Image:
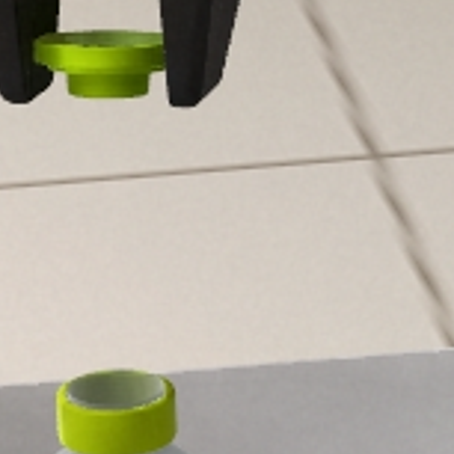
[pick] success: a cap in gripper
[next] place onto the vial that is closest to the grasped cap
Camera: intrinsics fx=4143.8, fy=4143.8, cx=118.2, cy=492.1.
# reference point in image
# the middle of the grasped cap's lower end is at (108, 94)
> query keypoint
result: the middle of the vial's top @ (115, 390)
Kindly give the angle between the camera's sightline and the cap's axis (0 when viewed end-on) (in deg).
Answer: 83
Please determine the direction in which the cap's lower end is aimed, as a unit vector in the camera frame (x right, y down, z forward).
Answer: [0.00, 0.98, 0.21]
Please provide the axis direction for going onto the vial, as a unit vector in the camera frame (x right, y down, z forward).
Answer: [0.04, 0.92, 0.39]
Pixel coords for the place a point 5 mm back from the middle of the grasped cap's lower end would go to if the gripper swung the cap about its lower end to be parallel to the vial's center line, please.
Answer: (106, 52)
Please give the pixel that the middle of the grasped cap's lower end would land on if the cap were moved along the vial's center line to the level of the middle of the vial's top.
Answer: (120, 381)
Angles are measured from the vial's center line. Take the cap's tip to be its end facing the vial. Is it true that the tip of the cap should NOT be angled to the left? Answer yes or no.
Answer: yes
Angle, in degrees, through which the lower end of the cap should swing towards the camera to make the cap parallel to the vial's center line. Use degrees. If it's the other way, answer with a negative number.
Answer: -11
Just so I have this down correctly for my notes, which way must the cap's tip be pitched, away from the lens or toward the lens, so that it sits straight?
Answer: Away
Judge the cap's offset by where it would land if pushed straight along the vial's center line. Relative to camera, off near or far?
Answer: Far
